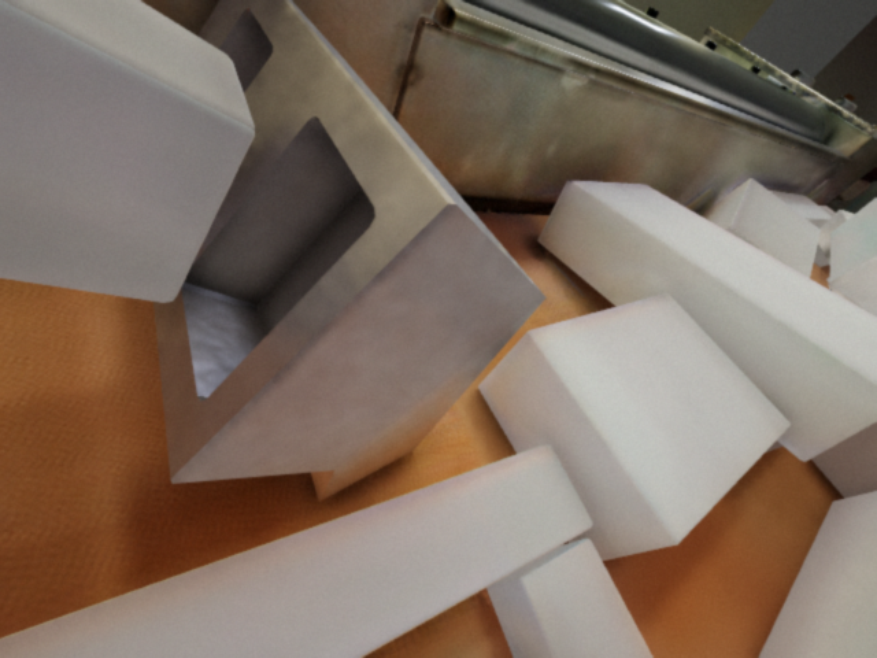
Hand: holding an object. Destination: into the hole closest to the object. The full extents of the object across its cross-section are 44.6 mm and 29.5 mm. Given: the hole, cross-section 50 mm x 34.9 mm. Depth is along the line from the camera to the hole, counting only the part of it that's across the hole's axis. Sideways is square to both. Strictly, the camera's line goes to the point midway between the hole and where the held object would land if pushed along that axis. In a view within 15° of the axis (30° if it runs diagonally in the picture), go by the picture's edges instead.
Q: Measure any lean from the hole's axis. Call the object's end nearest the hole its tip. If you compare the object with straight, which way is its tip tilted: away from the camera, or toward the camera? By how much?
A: Toward the camera, 5.5 degrees
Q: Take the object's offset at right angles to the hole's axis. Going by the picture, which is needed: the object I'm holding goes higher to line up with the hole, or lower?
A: lower
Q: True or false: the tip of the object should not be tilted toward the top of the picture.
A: True
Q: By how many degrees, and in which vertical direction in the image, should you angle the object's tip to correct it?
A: 9.0° down
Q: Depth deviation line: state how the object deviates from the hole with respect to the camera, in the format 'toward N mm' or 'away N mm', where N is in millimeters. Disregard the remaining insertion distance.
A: away 20 mm
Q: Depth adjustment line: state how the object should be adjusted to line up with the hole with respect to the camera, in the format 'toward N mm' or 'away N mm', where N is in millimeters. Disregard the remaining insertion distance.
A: toward 20 mm
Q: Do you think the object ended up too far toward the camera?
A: No
